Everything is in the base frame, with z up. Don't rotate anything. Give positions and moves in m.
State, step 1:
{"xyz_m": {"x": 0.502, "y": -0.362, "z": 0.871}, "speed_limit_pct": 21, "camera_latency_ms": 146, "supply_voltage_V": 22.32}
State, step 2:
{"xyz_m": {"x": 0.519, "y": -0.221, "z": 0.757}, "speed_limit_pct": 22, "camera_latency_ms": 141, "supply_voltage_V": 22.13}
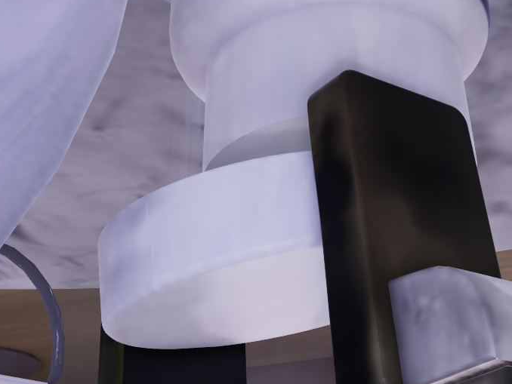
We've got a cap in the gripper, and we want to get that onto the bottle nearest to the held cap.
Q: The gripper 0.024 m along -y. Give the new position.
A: {"x": 0.519, "y": -0.245, "z": 0.757}
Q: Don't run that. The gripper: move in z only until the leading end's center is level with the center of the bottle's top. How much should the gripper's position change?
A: {"x": 0.000, "y": 0.000, "z": -0.007}
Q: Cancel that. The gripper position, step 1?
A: {"x": 0.502, "y": -0.362, "z": 0.871}
